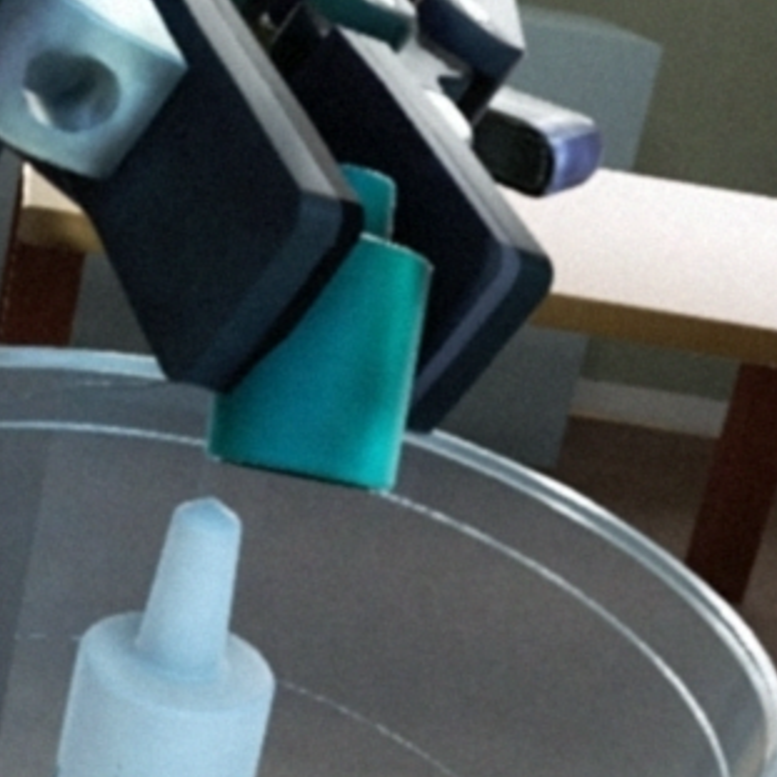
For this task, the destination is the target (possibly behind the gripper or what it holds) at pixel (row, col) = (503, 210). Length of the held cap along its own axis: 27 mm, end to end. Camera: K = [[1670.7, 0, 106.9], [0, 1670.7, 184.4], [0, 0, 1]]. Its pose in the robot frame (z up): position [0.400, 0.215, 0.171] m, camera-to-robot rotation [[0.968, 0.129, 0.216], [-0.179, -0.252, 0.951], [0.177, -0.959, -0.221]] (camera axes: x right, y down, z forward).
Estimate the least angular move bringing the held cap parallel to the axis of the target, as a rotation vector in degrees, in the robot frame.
[22, -5, 0]

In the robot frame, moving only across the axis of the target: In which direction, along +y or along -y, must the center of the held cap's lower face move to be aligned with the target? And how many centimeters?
+y, 0.2 cm

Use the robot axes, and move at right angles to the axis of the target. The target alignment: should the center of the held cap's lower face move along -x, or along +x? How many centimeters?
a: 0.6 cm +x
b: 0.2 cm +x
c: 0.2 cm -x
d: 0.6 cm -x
d

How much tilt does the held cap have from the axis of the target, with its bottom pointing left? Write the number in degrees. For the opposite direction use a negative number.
-3

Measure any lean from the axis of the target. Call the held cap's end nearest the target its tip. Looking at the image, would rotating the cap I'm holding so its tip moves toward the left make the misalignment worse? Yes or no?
No

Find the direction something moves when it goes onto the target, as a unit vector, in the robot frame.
[0.00, 0.00, -1.00]

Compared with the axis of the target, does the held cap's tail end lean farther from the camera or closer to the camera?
farther

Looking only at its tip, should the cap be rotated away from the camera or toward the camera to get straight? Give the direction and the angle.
Away from the camera, 23°
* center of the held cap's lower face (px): (296, 476)
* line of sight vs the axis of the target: 67 degrees
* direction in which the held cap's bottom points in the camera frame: [-0.17, 0.97, -0.18]
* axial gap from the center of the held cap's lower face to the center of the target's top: 0.4 cm
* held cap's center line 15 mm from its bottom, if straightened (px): (332, 315)
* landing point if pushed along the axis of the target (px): (287, 521)
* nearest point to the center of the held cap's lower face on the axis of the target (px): (220, 458)
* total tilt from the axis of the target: 23 degrees
